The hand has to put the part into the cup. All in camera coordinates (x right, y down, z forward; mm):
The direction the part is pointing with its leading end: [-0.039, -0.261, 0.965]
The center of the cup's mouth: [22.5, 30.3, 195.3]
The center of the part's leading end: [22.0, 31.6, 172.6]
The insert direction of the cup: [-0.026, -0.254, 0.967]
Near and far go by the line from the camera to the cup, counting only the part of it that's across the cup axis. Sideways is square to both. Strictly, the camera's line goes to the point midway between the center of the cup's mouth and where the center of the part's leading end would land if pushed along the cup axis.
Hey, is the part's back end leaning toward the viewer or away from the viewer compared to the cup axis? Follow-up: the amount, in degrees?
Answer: away, 1 degree
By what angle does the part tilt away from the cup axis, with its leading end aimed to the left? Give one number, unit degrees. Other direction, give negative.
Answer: 1
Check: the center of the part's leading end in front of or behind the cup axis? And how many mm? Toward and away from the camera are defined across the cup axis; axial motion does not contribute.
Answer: in front, 5 mm
